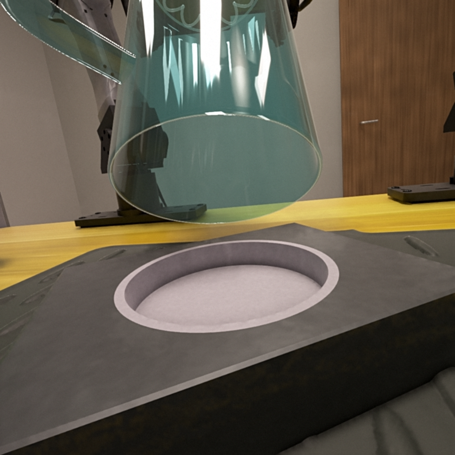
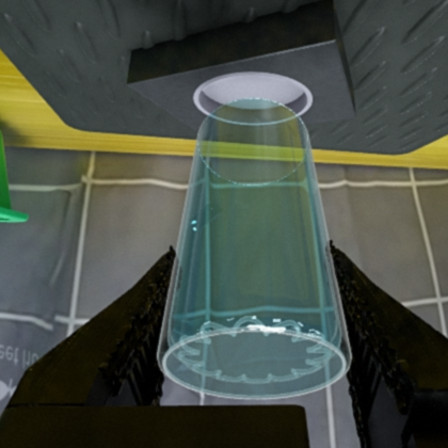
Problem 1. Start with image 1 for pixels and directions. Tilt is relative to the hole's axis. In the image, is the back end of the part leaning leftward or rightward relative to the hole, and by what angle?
Rightward, 4°
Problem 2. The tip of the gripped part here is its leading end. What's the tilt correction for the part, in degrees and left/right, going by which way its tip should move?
4° right
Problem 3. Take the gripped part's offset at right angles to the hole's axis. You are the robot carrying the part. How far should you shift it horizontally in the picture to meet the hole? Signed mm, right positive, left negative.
-0.7 mm
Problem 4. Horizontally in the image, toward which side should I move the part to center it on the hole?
The left.
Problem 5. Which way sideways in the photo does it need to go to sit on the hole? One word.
left
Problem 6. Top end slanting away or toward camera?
away
